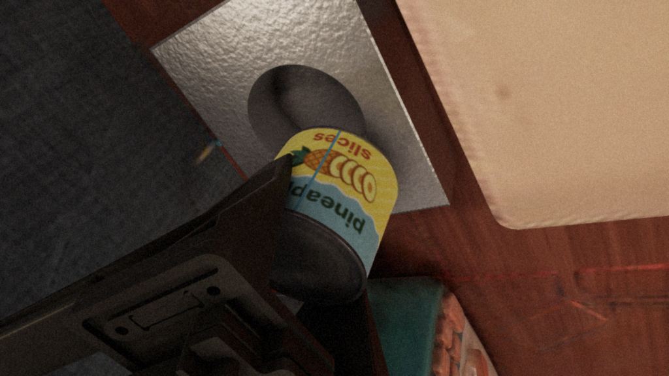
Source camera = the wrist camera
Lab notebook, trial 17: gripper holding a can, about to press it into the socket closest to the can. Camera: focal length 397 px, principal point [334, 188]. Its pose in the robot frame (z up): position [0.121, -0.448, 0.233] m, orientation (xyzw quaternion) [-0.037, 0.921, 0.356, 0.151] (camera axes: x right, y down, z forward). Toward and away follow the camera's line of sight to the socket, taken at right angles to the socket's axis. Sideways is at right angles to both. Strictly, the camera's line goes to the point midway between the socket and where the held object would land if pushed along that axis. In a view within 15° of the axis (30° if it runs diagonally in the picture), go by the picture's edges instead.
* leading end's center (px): [338, 177]
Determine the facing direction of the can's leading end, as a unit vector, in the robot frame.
[-0.04, -0.04, -1.00]
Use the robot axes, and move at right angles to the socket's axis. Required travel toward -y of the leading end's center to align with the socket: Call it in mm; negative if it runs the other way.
+20.1
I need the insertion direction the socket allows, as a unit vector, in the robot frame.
[0.00, 0.00, -1.00]
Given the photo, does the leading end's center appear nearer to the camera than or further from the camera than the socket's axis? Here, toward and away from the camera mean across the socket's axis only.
further
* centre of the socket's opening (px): [305, 124]
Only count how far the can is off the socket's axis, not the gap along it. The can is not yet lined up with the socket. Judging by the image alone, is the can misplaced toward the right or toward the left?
Toward the right
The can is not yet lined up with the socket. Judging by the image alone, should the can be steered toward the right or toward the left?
Toward the left
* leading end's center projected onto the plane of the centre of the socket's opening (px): [345, 161]
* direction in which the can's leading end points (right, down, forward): [0.34, -0.67, 0.66]
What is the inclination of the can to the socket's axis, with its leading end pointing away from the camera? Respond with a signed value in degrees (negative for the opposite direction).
-3
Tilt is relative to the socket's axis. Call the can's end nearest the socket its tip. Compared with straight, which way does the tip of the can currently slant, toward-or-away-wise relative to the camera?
Toward the camera
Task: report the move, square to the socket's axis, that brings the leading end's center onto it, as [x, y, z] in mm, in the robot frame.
[21.6, -20.1, 0.0]
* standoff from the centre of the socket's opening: 13.6 mm
